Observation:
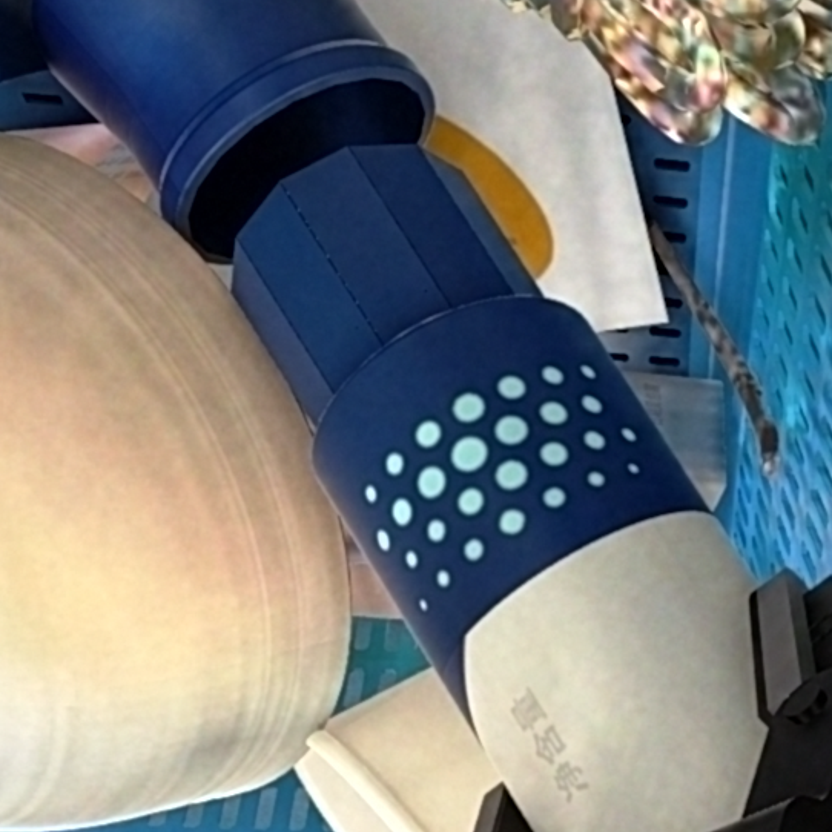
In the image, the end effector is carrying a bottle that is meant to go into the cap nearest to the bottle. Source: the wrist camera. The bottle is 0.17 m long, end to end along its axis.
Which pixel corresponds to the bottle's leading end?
(359, 251)

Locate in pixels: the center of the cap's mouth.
(311, 174)

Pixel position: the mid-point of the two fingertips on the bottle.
(673, 738)

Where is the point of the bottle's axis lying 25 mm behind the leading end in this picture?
(440, 378)

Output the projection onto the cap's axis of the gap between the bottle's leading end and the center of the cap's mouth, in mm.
15.4

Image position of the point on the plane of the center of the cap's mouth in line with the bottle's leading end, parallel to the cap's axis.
(297, 161)

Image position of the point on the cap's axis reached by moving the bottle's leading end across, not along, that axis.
(371, 260)

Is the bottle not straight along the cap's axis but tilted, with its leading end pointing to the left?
No

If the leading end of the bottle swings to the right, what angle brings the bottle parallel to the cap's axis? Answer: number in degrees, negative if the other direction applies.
-2.3

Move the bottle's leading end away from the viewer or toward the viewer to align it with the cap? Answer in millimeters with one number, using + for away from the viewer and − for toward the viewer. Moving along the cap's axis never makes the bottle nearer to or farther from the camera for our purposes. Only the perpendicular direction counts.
6.2

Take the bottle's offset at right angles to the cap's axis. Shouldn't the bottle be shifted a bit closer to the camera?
No

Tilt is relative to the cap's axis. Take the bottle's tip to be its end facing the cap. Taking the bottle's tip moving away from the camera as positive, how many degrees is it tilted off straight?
16.8°

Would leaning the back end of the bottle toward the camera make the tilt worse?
Yes
